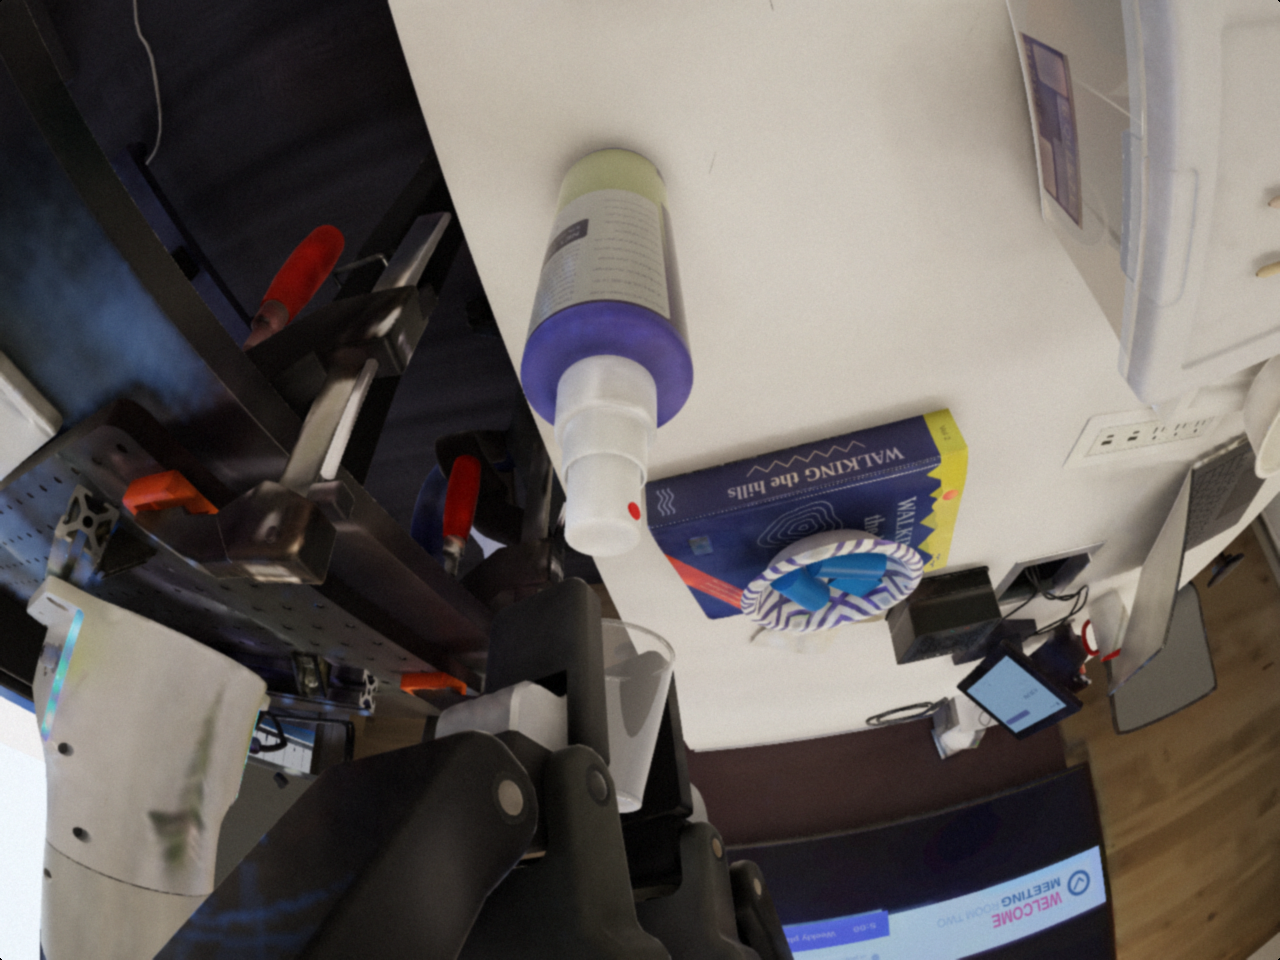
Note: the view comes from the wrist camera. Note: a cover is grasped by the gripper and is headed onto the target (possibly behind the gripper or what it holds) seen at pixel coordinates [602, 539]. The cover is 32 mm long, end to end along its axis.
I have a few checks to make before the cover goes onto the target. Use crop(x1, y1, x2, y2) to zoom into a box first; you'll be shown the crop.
crop(500, 510, 770, 780)
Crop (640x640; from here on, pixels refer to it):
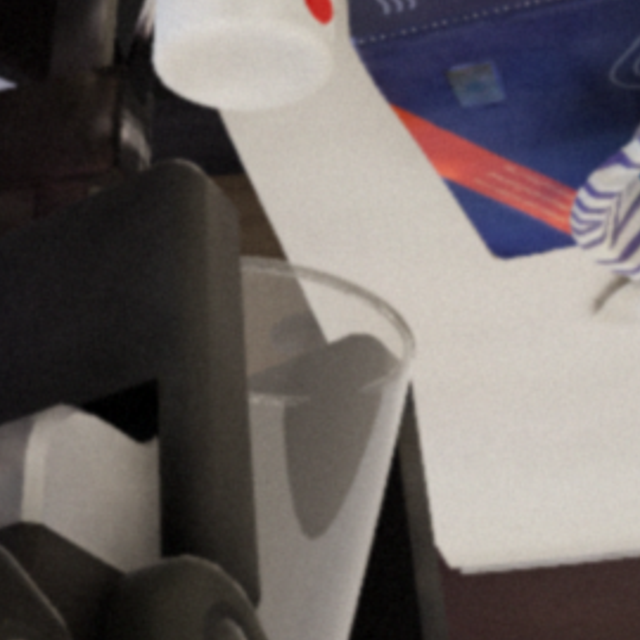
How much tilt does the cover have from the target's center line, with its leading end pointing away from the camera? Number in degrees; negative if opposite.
8
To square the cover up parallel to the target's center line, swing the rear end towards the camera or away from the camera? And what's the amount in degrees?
Away, 8 degrees
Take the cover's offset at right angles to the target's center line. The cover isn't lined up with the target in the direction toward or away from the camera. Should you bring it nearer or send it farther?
Farther
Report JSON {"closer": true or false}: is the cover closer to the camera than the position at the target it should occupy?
{"closer": true}
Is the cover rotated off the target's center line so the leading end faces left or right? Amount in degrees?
Right, 8 degrees
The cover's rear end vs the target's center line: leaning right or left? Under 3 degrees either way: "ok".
Left
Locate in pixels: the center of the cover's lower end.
(264, 333)
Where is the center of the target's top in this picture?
(243, 70)
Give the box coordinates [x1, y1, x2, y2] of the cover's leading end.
[115, 254, 415, 398]
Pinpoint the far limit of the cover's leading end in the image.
(260, 395)
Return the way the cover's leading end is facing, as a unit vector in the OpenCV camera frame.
[0.11, -0.70, 0.71]
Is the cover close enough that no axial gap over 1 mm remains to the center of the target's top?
No
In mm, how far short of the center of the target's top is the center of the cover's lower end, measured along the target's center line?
27.4 mm
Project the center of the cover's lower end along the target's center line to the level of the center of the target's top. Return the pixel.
(264, 60)
